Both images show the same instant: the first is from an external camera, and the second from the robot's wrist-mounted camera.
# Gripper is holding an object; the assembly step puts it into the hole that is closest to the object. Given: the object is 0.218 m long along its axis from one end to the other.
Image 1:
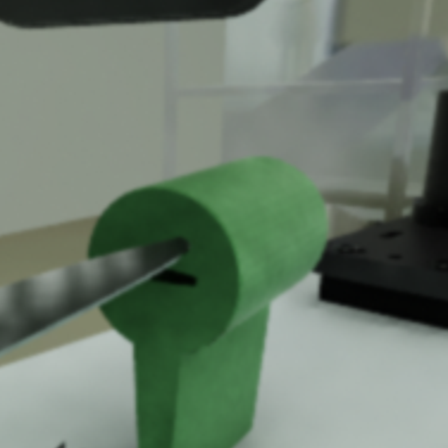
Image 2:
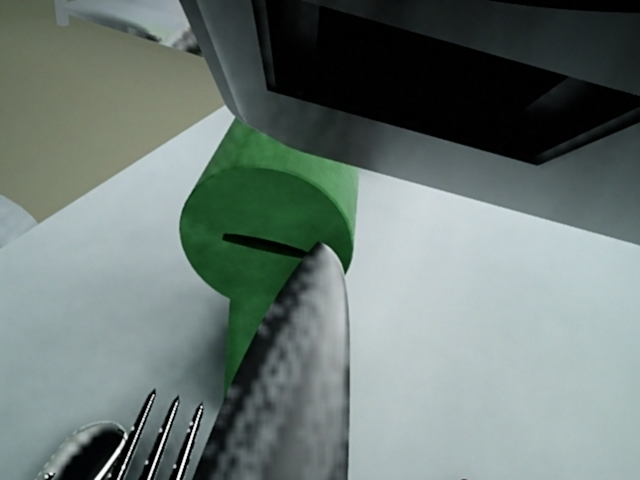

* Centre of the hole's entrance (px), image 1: (157, 274)
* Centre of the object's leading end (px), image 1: (183, 239)
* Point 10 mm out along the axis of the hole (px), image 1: (132, 286)
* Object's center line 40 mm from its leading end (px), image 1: (43, 299)
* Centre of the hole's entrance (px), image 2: (265, 245)
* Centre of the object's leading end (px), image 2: (323, 244)
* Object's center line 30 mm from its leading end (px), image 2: (297, 375)
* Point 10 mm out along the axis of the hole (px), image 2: (255, 275)
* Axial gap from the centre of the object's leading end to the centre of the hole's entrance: 10 mm
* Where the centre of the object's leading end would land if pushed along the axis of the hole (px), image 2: (328, 213)
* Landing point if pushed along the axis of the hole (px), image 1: (209, 228)

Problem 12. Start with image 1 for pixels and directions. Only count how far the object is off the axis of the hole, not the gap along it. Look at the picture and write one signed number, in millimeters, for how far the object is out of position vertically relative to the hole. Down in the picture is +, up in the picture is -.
-4 mm

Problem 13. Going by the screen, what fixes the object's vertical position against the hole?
Bring it lower

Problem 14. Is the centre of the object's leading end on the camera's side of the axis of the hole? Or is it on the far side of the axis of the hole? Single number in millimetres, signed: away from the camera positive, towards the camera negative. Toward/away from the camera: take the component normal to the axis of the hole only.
-15

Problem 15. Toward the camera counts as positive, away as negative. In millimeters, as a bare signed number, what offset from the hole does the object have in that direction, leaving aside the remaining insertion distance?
15

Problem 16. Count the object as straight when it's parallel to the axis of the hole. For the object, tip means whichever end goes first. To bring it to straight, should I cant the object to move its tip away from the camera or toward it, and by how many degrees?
Tip away from the camera, 2°

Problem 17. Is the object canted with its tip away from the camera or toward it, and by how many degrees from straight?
Tip toward the camera, 2°
